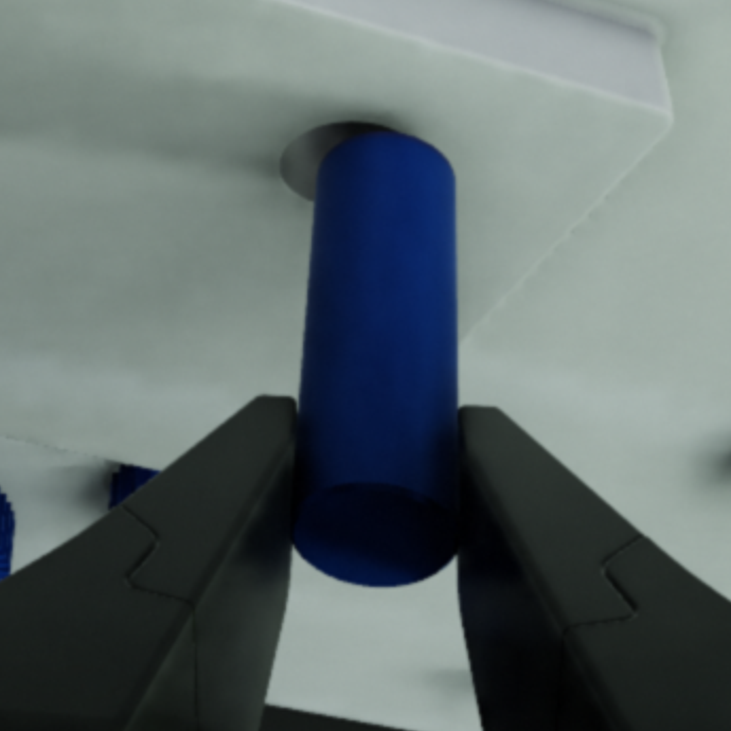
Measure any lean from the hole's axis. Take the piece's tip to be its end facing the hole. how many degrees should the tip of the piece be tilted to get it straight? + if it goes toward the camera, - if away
+9.9°

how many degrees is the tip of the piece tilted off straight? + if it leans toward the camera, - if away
-9.9°

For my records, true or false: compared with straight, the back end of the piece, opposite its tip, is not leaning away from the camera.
True

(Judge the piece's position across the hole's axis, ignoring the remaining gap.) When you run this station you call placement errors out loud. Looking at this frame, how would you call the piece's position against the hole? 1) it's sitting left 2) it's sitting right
2

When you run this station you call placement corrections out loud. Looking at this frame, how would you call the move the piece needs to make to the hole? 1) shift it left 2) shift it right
1

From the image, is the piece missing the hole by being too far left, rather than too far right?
No

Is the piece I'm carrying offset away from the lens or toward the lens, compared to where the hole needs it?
It's offset toward the lens.

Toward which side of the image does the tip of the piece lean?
Right

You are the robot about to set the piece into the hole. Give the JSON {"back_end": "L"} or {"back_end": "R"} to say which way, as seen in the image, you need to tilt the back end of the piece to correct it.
{"back_end": "R"}

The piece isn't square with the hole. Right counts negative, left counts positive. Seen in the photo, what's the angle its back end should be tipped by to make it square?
-3.9°
